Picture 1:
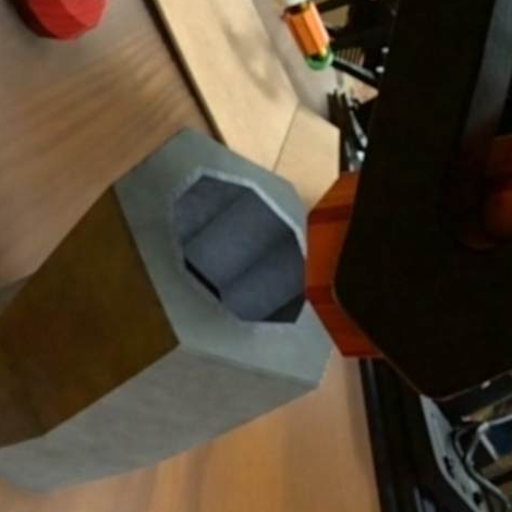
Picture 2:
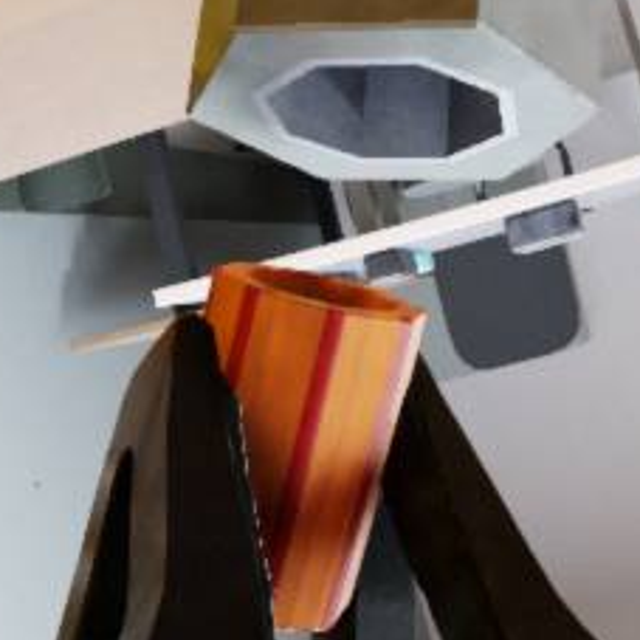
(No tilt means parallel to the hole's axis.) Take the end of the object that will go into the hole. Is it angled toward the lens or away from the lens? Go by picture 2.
Toward the lens
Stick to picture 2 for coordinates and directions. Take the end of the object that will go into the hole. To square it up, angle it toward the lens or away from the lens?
Away from the lens
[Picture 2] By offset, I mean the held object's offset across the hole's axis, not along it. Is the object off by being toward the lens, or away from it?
Away from the lens, 10.3 mm.
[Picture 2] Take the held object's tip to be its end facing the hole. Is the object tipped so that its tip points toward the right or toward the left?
Its tip points toward the right.
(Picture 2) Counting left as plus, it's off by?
5.1 mm
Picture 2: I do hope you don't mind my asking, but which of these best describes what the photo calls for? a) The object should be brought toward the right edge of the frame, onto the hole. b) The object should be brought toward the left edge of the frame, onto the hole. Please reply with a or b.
a
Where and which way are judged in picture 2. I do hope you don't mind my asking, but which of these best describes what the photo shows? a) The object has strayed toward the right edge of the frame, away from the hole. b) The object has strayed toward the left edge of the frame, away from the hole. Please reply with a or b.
b
